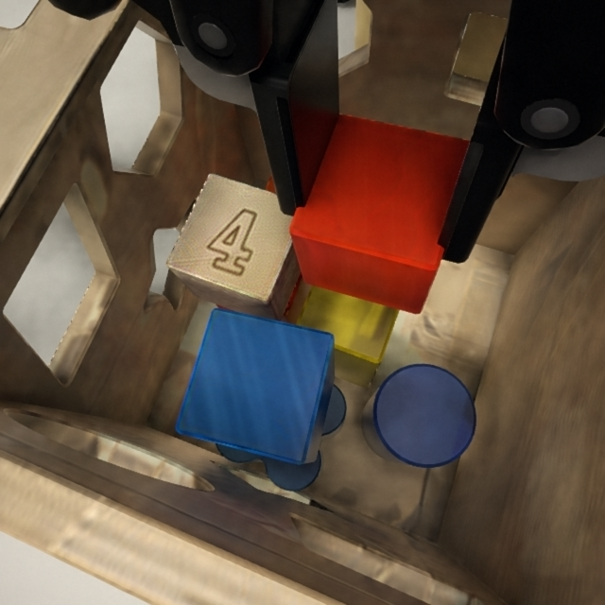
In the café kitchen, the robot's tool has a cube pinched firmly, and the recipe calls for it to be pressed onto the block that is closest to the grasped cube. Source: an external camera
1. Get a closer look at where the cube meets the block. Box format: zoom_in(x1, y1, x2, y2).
zoom_in(180, 120, 510, 450)
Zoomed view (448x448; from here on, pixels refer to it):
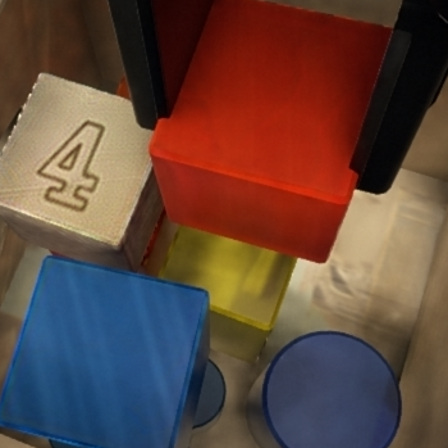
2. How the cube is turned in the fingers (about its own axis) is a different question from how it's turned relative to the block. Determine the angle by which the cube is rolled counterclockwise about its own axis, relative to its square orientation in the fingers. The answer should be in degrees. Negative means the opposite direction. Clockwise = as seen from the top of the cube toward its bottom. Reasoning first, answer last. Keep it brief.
Across its bottom, its midline runs from (191, 151) to (347, 192)
Square in the fingers, that would run from (192, 150) to (347, 193)
So it's rolled about 1° counterclockwise
=> +1
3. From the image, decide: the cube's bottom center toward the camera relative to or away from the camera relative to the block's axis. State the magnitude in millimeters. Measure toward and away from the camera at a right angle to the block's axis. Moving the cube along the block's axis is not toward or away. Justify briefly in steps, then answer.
Bottom at (267, 171), block at (233, 252)
Gap along the axis ≈ 34.7 mm
Pushed straight on, it lands at (255, 233)
Its miss has a component of 21.5 px away from the camera
Scale that way ≈ 4.21 px/mm
Offset = 21.5 / 4.21 = 5.1 mm
=> 5.1 mm away
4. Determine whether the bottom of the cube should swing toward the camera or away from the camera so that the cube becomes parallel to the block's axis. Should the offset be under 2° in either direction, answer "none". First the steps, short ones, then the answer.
Bottom at (267, 171)
20 mm back along its center line: (271, 114)
If it were straight, that would be at (278, 117)
The difference has a component of 2.3 px away from the camera
At about 5.99 px/mm, that's 2.3 / 5.99 = 0.4 mm
Its top leans asin(0.4 / 20) = 1° that way, so its bottom points toward the camera
=> none
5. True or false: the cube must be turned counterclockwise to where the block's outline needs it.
False
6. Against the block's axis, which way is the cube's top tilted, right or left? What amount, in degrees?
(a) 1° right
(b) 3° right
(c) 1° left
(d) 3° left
d
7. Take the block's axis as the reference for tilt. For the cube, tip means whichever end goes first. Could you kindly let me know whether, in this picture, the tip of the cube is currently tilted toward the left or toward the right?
The tip is tilted toward the right.
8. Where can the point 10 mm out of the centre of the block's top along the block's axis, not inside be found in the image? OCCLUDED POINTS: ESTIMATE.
(234, 238)
